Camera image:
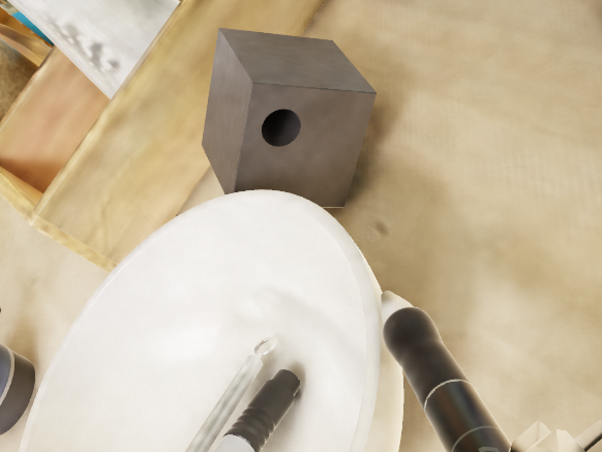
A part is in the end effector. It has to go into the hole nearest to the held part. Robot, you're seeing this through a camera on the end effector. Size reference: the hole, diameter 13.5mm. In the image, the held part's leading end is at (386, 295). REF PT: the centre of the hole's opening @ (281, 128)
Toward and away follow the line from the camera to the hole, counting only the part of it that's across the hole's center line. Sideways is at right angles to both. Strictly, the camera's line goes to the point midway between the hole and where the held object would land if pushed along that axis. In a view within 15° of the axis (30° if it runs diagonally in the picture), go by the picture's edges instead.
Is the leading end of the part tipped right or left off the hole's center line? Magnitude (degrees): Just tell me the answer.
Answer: right, 1°
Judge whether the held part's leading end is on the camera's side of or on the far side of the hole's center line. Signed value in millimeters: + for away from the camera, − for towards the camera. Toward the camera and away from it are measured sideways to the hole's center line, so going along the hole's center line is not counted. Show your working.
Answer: Leading end at (386, 295), hole at (281, 128)
Gap along the axis ≈ 92.9 mm
Pushed straight in, it lands at (275, 118)
Its miss has a component of 11.6 px towards the camera
Scale that way ≈ 2.64 px/mm
Offset = 11.6 / 2.64 = 4.4 mm
Final answer: -4.4
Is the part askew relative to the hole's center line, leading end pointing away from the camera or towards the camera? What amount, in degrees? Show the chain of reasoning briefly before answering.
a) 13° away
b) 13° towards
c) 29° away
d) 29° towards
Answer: Leading end at (386, 295)
50 mm back along its center line: (459, 417)
If it were straight, that would be at (480, 445)
The difference has a component of 29.4 px towards the camera
At about 2.62 px/mm, that's 29.4 / 2.62 = 11.2 mm
Its rear end leans asin(11.2 / 50) = 13° that way, so its leading end points away from the camera
Final answer: a
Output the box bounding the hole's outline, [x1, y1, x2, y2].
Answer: [261, 109, 300, 146]
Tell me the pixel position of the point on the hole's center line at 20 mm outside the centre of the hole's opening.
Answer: (300, 158)
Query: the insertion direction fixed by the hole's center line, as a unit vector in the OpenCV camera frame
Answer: [-0.36, -0.66, 0.67]
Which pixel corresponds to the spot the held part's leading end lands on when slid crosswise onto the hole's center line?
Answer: (392, 305)
